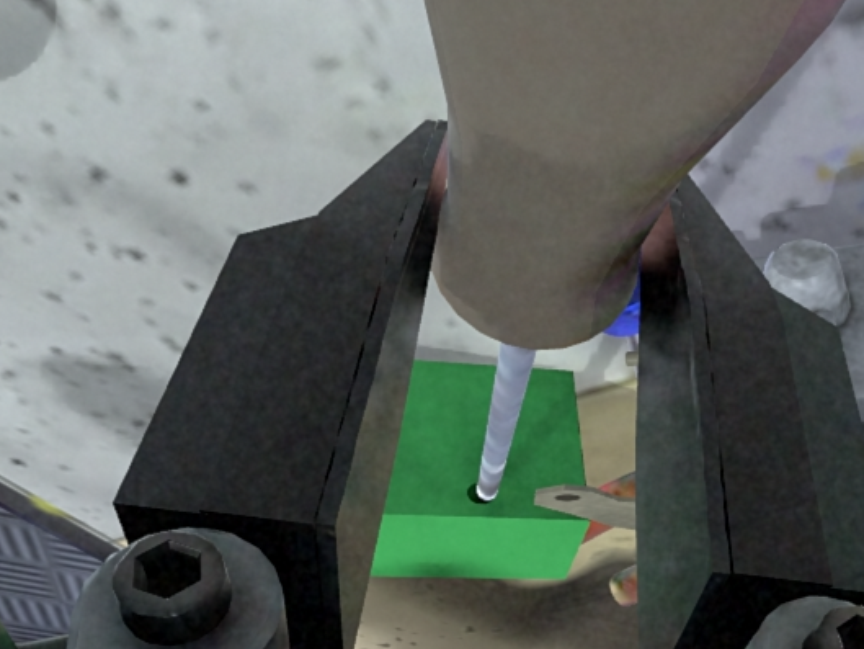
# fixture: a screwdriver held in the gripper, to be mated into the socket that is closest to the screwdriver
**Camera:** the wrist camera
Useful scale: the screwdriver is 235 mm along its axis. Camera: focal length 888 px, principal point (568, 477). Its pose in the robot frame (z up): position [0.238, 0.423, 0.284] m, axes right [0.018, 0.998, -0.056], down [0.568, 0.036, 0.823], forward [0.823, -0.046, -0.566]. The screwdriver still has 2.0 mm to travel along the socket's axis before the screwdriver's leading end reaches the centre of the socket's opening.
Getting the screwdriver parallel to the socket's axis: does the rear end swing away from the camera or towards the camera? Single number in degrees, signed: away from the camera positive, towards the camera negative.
22
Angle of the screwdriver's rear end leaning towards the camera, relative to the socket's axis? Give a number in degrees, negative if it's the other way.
22
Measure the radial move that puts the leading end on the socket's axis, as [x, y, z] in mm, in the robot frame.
[-0.4, -1.6, 0.1]
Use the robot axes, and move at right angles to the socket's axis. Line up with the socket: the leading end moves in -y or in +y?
-y
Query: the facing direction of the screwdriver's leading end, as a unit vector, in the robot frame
[0.91, -0.19, -0.37]
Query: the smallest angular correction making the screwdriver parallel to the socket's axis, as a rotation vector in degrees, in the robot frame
[-5, -21, -1]
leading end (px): (487, 490)
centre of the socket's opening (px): (480, 493)
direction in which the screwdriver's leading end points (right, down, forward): [-0.15, 0.21, 0.97]
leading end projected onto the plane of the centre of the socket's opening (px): (486, 494)
